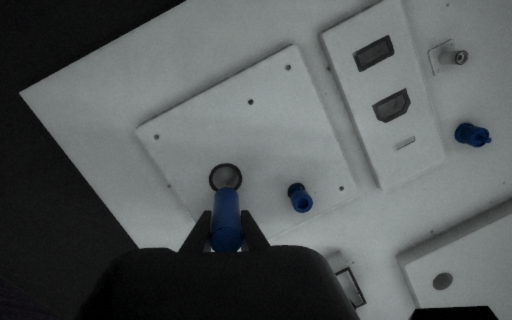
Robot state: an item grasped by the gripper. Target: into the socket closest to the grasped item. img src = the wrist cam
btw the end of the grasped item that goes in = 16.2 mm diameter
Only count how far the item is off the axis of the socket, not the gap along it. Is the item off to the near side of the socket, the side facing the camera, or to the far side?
far
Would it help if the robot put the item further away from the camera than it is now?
No
